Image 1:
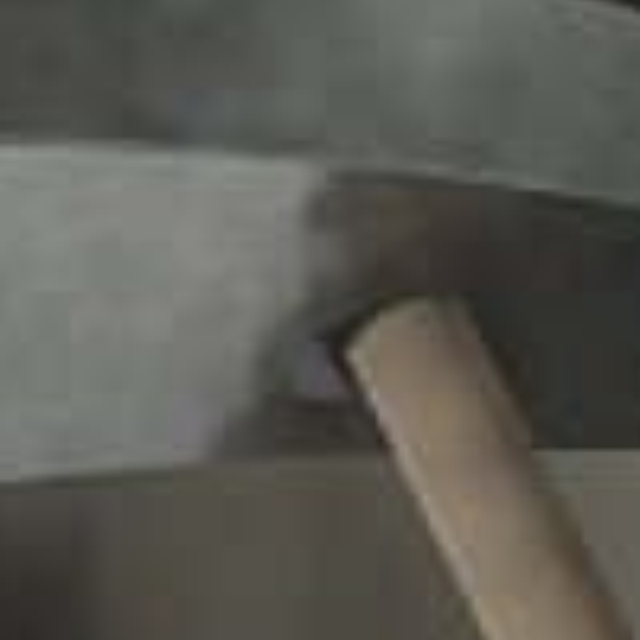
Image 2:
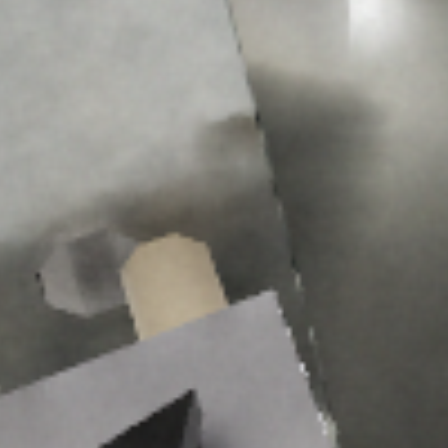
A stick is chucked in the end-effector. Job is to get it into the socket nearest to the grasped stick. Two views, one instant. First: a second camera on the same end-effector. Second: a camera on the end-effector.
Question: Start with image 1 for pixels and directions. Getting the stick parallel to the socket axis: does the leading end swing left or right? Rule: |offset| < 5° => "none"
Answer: none
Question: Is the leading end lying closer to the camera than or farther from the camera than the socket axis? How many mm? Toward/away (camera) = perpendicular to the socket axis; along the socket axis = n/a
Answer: 7.0 mm closer
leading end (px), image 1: (407, 337)
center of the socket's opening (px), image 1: (357, 353)
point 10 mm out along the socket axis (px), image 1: (398, 436)
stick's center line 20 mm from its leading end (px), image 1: (499, 519)
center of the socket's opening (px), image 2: (94, 274)
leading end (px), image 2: (166, 270)
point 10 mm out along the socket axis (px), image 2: (111, 334)
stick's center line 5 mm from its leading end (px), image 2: (176, 301)
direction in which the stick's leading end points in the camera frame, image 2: [-0.20, -0.75, 0.63]
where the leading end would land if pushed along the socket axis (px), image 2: (157, 240)
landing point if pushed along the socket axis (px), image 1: (385, 294)
